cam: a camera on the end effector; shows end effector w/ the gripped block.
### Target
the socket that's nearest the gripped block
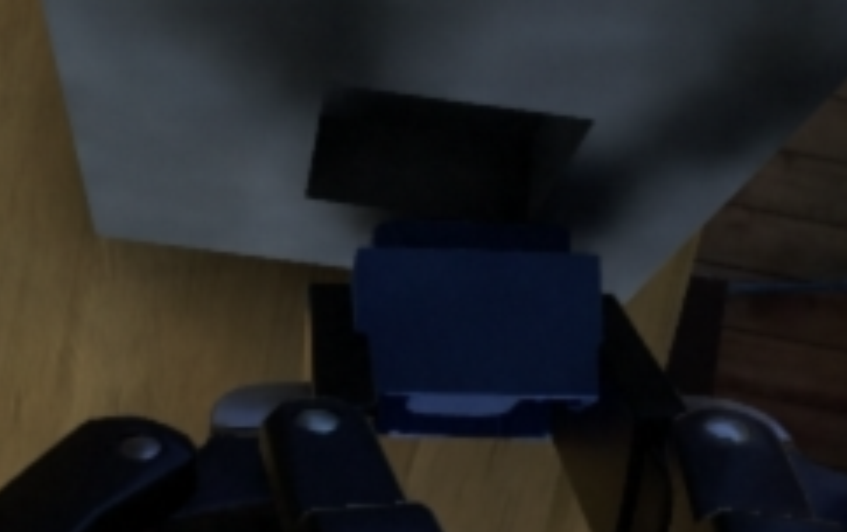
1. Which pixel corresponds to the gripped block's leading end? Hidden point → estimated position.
(460, 253)
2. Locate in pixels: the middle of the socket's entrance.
(436, 162)
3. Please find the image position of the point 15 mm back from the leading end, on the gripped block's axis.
(461, 356)
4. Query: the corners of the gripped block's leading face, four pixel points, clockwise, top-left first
(374, 218), (575, 224), (534, 283), (361, 278)
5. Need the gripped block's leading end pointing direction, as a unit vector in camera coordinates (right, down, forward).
[0.03, -0.97, 0.25]
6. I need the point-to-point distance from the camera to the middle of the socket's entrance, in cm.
16.1 cm
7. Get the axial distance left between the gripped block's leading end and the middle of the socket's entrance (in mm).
6.6
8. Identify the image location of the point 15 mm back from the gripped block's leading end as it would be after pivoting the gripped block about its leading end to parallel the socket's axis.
(453, 353)
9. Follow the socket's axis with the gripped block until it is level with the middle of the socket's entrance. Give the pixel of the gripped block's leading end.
(463, 211)
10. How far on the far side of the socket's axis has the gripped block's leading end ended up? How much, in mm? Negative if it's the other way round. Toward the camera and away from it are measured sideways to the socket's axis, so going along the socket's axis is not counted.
14.7
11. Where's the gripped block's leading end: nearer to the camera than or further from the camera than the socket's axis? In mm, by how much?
14.7 mm further
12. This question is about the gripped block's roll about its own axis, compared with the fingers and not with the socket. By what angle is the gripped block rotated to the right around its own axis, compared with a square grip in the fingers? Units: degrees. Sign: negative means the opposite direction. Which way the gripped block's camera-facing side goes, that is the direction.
-2
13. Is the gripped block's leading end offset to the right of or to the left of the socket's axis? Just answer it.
right
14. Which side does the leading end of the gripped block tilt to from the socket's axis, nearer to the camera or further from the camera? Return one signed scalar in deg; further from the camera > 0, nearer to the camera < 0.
-4
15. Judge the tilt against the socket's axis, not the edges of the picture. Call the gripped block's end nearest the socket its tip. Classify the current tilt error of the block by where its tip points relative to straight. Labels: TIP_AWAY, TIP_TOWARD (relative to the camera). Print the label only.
TIP_TOWARD
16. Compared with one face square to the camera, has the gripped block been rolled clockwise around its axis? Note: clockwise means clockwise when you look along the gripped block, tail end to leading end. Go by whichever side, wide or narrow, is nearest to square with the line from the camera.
yes
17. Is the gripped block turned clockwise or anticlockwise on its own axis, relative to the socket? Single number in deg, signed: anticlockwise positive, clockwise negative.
3
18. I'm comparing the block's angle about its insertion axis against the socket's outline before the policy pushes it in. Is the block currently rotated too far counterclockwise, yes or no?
Yes.
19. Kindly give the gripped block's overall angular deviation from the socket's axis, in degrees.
6
